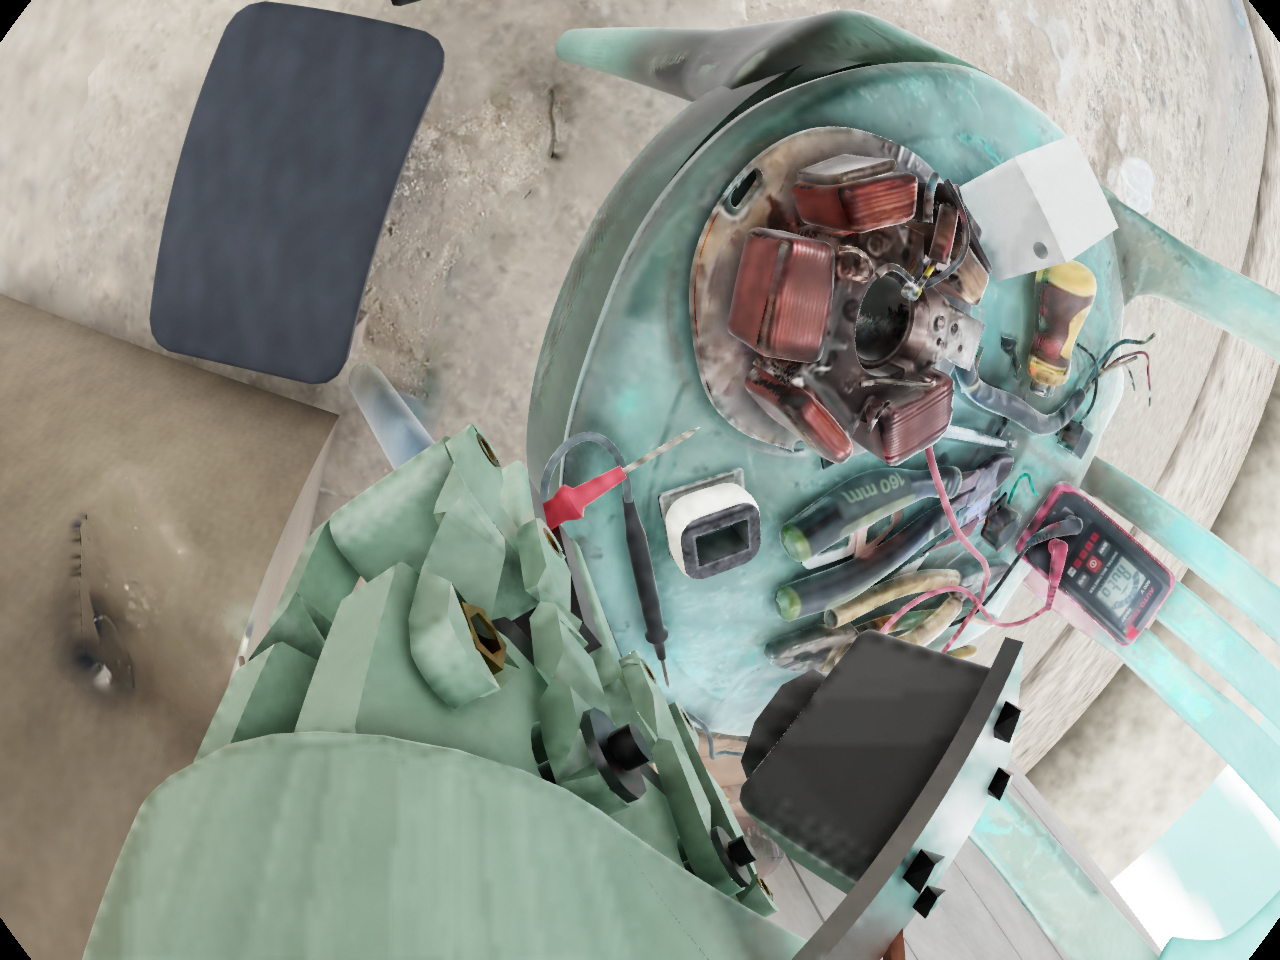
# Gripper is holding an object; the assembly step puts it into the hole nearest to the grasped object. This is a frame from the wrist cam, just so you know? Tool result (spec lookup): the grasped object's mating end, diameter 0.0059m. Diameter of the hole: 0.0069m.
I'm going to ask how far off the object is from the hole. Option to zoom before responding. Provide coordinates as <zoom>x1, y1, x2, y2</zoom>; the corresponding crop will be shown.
<zoom>440, 0, 1180, 740</zoom>
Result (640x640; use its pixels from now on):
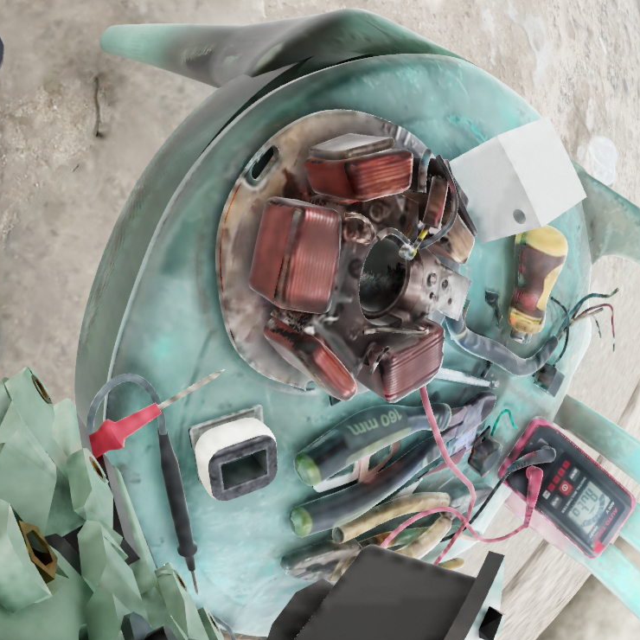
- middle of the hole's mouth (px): [519, 216]
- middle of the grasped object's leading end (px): [225, 368]
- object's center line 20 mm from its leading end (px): [170, 401]
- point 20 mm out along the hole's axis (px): [495, 231]
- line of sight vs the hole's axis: 39.3°
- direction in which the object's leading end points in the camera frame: [0.86, -0.51, 0.00]
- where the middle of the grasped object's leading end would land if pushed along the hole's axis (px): [507, 205]
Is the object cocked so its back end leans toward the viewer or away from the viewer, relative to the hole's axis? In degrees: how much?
1.4° away
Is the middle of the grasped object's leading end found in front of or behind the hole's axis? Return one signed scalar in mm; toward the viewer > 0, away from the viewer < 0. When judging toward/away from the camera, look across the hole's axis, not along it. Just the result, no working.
-3.0
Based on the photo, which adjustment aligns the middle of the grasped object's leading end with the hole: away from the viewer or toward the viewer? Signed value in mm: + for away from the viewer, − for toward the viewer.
-3.0
